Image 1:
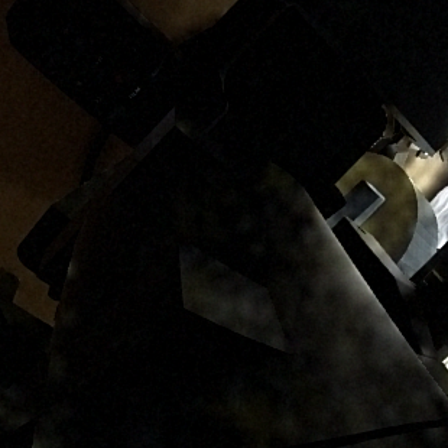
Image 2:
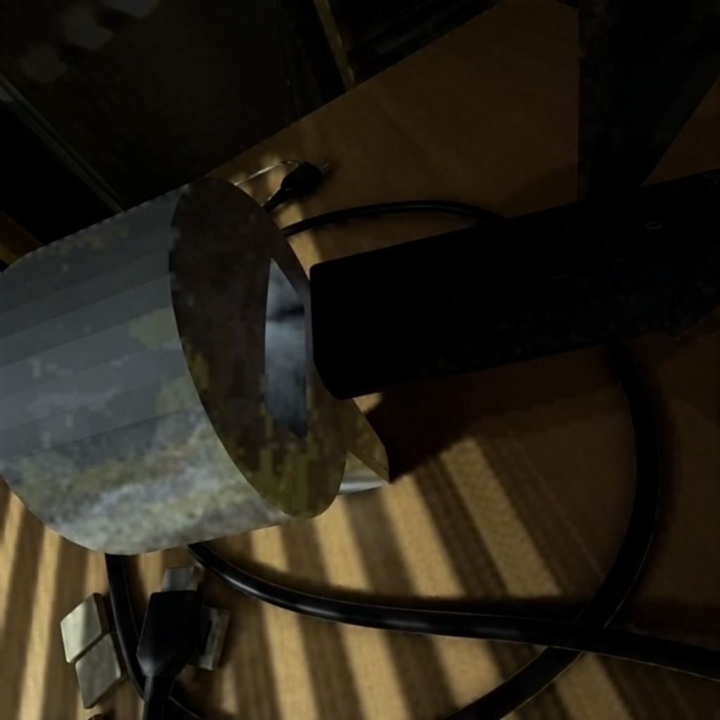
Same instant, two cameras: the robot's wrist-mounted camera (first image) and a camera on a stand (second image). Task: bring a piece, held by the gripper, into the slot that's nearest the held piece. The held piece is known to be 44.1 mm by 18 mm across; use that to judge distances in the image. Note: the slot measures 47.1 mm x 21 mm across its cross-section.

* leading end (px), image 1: [312, 217]
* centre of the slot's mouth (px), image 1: [343, 218]
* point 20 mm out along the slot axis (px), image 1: [325, 205]
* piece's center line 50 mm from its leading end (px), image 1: [250, 173]
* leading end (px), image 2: [318, 329]
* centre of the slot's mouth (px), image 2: [287, 345]
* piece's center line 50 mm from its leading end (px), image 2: [491, 290]
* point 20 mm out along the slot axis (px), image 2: [362, 321]
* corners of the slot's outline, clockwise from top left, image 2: [269, 253], [304, 303], [307, 447], [261, 407]
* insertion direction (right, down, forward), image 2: [-0.94, 0.27, 0.22]
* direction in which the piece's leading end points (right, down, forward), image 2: [-0.97, 0.22, 0.06]
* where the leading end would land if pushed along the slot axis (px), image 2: [306, 333]
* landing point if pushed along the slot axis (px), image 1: [315, 219]
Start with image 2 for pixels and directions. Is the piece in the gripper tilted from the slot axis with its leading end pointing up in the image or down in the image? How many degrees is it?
up, 4.6 deg
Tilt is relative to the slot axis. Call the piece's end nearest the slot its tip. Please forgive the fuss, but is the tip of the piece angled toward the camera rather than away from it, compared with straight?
Yes
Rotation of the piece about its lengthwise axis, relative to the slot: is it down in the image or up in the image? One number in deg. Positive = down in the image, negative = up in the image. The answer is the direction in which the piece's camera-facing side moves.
-8.7
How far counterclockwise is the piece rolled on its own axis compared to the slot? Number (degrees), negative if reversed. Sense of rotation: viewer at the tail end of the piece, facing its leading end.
-8.7
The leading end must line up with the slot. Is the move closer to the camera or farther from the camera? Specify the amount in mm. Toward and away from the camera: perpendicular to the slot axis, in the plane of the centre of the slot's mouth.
closer, 16.9 mm
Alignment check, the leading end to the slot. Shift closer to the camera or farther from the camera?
closer
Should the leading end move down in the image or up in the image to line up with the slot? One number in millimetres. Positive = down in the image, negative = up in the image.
1.4
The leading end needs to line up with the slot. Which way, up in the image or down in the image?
down
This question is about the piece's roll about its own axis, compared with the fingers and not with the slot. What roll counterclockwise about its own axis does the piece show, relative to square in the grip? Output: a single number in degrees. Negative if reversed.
-9.0
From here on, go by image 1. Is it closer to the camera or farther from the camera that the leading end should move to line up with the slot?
closer
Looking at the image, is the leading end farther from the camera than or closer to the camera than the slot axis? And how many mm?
farther, 14.1 mm
